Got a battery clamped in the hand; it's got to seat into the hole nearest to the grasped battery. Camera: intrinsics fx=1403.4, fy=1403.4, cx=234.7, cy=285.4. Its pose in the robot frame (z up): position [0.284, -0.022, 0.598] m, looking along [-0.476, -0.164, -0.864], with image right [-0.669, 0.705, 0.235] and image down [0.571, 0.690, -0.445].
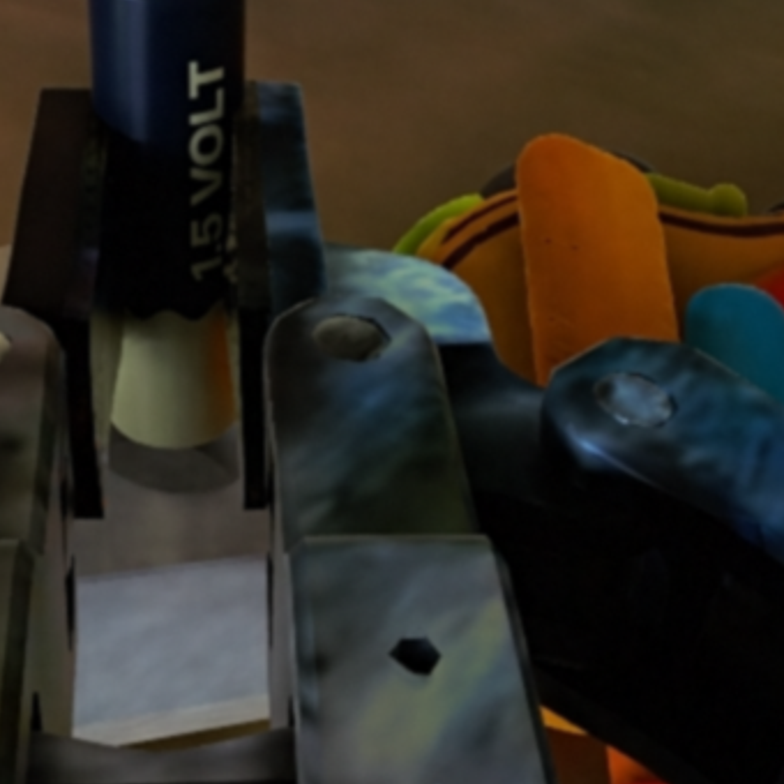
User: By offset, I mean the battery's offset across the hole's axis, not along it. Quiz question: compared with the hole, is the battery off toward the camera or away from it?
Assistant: Toward it

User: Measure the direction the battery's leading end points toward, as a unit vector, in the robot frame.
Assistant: [0.22, 0.48, -0.85]

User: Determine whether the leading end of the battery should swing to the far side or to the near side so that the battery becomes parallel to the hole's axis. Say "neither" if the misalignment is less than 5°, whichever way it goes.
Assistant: neither

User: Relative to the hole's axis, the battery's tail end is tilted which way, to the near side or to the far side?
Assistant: far side

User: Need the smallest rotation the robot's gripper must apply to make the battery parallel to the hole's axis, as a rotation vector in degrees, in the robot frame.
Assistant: [-9, -2, -4]

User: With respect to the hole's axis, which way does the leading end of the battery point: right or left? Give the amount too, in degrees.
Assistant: right, 10.2°

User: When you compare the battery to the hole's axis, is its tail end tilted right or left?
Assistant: left
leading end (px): (174, 417)
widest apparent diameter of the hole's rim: 181 px
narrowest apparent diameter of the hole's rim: 123 px
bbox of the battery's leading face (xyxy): [109, 378, 239, 459]
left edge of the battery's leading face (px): (110, 412)
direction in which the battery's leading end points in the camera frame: [-0.01, 0.84, 0.55]
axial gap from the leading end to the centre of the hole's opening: 2.2 mm
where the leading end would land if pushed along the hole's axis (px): (171, 432)
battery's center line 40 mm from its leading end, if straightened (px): (243, 92)
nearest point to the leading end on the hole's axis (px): (175, 413)
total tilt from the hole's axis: 10.5°
